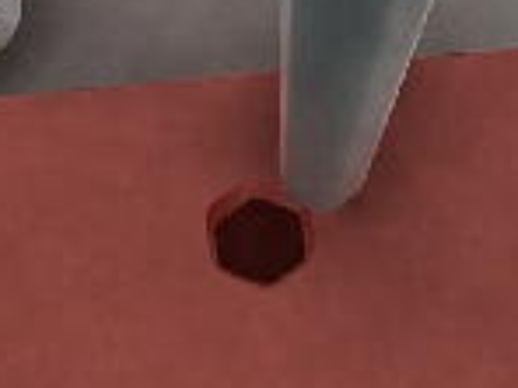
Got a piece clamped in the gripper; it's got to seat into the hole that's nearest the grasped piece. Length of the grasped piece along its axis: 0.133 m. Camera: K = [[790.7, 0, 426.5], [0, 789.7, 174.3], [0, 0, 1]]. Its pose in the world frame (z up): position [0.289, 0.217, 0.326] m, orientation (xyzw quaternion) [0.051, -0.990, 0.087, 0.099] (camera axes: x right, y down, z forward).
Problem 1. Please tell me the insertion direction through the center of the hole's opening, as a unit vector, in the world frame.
[0.00, 0.00, -1.00]
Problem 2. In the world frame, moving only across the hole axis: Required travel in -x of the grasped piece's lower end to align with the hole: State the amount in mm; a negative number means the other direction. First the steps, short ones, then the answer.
Move right ≈ -5.8 mm, along [-1.00, -0.09, 0.00]
Move down in the image ≈ 5.5 mm, along [-0.09, 1.00, 0.00]
x: -5.8 × -1.0 + 5.5 × -0.09 = 5.3 mm
Final answer: -5.3
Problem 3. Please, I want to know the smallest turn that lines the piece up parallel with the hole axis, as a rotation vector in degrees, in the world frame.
[-7, -2, 0]
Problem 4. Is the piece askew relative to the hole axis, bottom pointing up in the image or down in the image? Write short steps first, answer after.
Bottom at (320, 173)
30 mm back along its center line: (345, 43)
If it were straight, that would be at (355, 97)
The difference has a component of 55.1 px up in the image
At about 14.65 px/mm, that's 55.1 / 14.65 = 3.8 mm
Its top leans asin(3.8 / 30) = 7° that way, so its bottom points down in the image
Final answer: Down
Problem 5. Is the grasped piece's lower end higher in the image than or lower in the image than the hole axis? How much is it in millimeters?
5.5 mm higher
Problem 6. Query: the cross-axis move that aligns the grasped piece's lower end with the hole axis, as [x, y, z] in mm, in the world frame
[5.3, 6.0, 0.0]
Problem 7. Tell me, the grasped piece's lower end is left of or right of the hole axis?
Right
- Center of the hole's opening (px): (261, 230)
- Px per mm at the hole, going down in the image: 9.5
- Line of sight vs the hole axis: 5°
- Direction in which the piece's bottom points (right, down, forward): [-0.18, 0.29, 0.94]
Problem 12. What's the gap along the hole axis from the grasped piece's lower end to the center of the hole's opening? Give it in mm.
Hard to tell from nearly end-on: probably 2 to 13 mm. A look from the side would settle it.
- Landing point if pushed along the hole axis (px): (317, 180)
